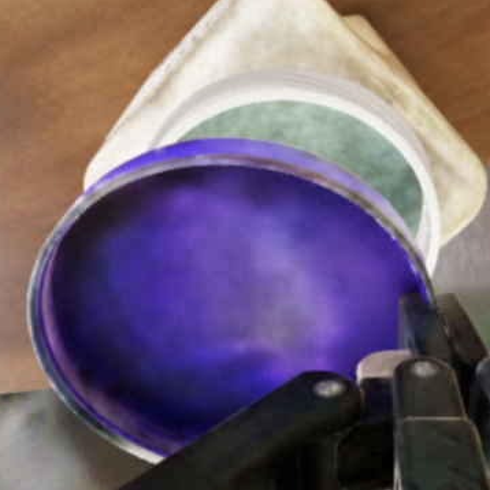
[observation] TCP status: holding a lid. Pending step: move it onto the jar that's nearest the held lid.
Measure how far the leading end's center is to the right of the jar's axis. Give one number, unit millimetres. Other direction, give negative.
-11.8
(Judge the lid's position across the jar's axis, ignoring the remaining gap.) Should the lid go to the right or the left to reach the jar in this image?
The right
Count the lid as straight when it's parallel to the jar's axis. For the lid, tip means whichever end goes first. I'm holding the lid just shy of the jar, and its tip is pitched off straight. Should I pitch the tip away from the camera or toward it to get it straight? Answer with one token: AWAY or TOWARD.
AWAY
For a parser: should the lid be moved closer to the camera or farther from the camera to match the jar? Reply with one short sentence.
It should be moved closer to the camera.
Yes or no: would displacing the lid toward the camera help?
Yes
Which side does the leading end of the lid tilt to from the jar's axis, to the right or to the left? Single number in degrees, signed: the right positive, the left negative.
4
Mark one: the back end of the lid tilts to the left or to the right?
left
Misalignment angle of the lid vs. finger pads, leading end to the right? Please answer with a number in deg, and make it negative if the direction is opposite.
2
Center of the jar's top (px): (284,248)
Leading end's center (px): (237,314)
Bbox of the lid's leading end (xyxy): [48, 134, 428, 443]
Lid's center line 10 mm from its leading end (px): (233,339)
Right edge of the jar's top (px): (440,252)
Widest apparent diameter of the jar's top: 317 px
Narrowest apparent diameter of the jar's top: 279 px
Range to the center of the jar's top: 17.7 cm
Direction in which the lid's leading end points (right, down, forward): [0.05, -0.58, 0.82]
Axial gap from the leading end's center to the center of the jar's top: 11.4 mm
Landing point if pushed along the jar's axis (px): (239,292)
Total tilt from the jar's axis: 7°
